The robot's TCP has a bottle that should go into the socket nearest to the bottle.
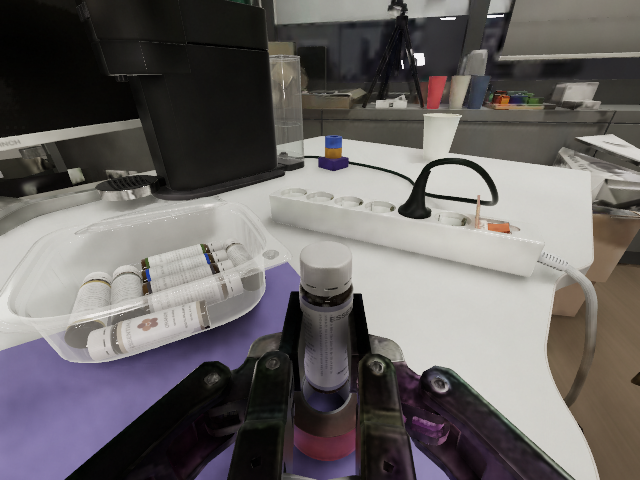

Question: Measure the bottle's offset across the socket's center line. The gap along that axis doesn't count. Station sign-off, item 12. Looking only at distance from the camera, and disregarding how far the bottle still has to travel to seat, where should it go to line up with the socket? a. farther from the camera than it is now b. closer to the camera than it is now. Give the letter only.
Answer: a

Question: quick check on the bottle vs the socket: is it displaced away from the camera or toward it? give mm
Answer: toward the camera, 2 mm
